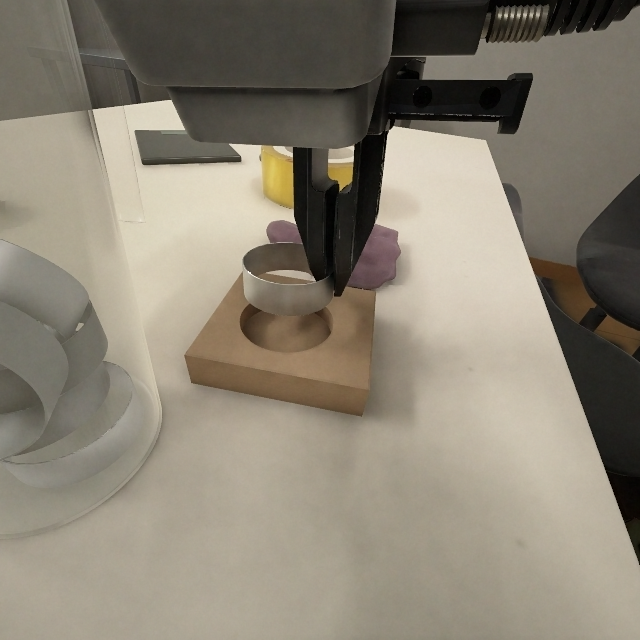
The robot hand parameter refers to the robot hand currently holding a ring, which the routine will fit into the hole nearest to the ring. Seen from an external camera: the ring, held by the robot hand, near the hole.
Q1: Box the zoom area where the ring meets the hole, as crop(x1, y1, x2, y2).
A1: crop(220, 220, 410, 410)
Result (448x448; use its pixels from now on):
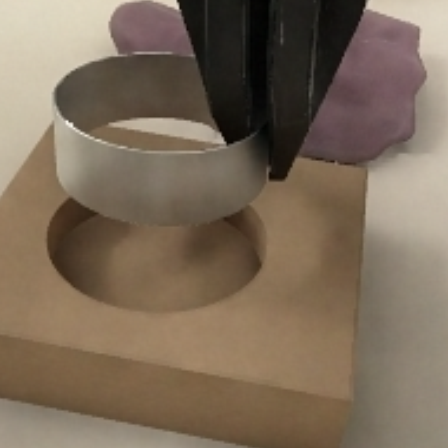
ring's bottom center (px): (163, 166)
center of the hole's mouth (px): (158, 234)
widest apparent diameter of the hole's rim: 221 px
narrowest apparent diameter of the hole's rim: 141 px
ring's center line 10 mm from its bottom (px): (164, 127)
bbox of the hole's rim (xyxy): [46, 170, 267, 312]
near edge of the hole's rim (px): (156, 312)
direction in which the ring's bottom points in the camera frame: [-0.08, 0.80, 0.59]
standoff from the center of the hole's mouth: 12.6 mm
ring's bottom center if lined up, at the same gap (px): (160, 189)
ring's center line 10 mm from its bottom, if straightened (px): (164, 128)

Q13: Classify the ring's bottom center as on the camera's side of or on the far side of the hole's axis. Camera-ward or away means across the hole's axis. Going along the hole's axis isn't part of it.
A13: far side

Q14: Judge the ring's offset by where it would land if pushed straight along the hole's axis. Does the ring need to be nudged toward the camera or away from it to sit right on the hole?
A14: Toward it

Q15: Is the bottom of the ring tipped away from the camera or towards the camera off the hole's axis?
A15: towards

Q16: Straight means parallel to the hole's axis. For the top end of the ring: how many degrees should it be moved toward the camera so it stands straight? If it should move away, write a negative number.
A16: +3.4°

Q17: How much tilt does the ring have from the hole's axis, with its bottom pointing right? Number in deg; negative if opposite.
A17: -0.1

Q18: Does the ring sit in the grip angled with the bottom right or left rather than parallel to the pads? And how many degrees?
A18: 4.3° left
